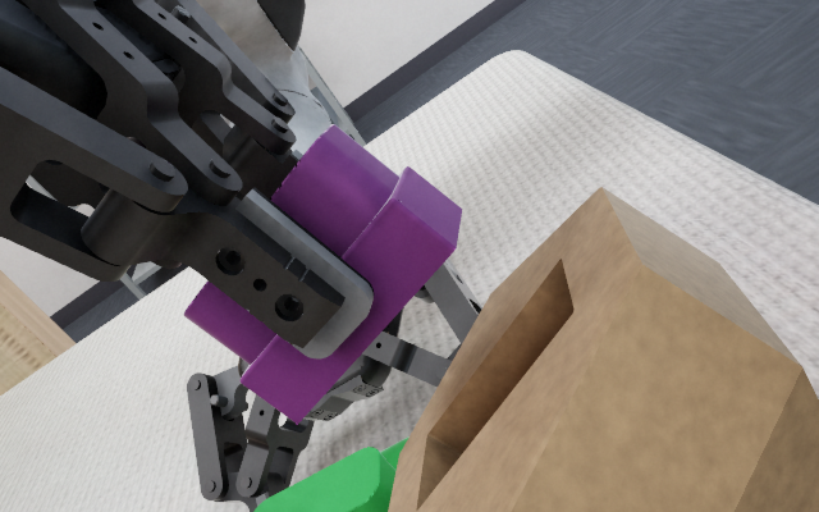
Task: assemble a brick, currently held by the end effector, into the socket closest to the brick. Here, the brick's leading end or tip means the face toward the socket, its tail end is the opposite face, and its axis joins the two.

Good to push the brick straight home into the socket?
Not yet. Tilt the brick's tail end 6 degrees down in the image and 3 degrees away from the camera, pivoting on its leading end. Then push it straight in.
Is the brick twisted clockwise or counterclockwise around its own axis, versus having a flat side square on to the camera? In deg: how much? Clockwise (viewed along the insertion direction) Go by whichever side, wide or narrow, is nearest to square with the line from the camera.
Clockwise, 25 degrees
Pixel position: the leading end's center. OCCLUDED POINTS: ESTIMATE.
(381, 315)
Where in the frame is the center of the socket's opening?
(490, 381)
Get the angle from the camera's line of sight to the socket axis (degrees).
75 degrees
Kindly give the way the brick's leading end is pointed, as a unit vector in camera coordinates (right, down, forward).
[0.78, 0.61, 0.14]
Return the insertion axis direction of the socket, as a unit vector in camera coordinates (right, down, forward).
[0.85, 0.52, 0.10]
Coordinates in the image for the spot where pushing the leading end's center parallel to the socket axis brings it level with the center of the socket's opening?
(490, 381)
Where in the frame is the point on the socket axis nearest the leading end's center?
(380, 315)
